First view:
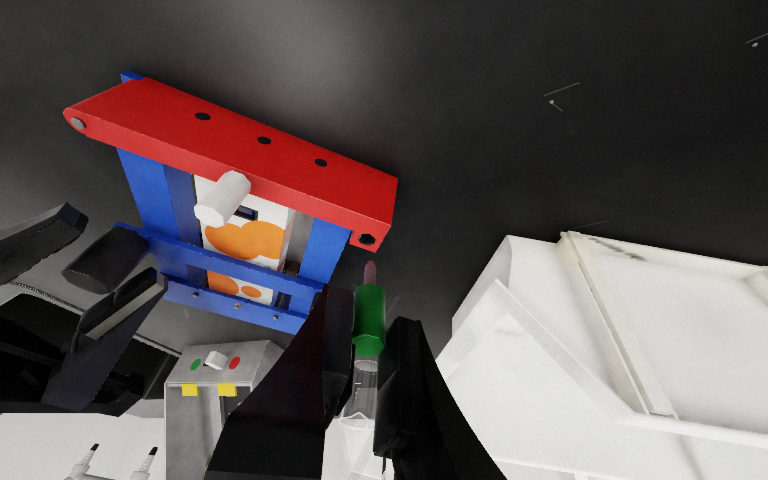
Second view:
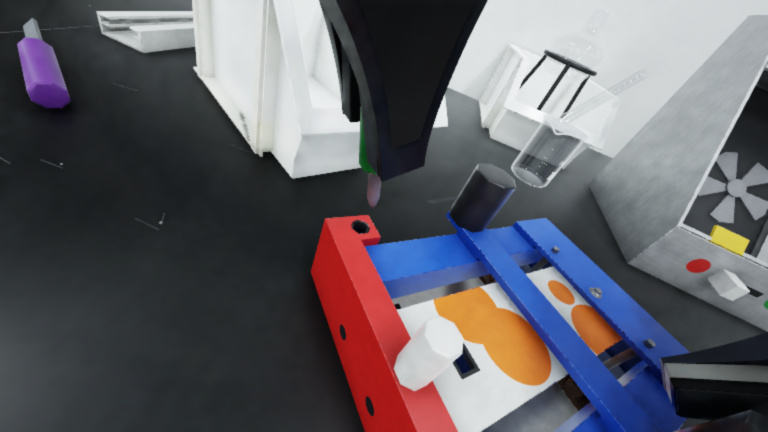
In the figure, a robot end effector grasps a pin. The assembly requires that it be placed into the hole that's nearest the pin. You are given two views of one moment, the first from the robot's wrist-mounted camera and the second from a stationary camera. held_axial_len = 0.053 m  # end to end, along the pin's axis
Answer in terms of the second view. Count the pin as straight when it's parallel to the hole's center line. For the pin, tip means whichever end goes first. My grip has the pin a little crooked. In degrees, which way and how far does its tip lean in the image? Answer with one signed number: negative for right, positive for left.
-12°
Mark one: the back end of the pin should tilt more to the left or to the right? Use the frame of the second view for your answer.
right
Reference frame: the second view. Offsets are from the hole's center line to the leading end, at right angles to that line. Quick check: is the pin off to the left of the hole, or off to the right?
It's off to the right.
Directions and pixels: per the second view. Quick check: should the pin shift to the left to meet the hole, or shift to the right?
It should shift to the left.
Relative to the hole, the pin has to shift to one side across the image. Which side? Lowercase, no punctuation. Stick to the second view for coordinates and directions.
left
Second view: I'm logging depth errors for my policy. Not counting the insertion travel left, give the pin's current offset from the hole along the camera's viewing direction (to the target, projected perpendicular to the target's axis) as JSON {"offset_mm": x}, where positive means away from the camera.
{"offset_mm": 9}
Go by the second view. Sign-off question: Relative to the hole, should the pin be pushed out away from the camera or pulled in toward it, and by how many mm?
In toward the camera, 9 mm
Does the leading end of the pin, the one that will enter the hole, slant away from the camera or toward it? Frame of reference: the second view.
away
